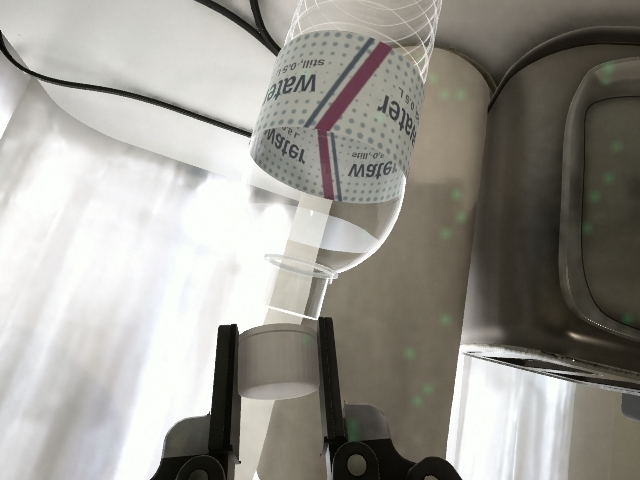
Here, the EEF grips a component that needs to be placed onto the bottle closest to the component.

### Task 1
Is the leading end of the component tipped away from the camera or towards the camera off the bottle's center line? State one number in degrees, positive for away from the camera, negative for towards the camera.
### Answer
22.0

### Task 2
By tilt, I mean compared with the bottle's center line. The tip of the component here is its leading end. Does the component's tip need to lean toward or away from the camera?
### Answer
It needs to lean toward the camera.

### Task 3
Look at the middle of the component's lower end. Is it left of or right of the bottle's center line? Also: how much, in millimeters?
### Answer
1.3 mm left

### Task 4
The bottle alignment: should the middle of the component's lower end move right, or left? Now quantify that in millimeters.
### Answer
1.3 mm right

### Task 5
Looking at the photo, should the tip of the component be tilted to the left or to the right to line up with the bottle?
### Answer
To the right.

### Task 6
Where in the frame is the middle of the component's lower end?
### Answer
(277, 337)

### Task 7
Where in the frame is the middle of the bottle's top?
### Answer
(288, 312)

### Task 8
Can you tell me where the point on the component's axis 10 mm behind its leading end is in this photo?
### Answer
(278, 366)

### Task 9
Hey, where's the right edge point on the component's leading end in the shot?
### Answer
(315, 336)

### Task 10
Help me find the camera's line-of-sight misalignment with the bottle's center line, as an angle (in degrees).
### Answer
88.2

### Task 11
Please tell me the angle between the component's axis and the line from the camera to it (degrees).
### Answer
70.7

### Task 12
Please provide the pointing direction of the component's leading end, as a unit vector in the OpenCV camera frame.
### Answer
[-0.09, -0.84, 0.54]

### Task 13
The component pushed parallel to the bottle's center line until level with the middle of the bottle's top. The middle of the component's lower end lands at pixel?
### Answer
(284, 311)
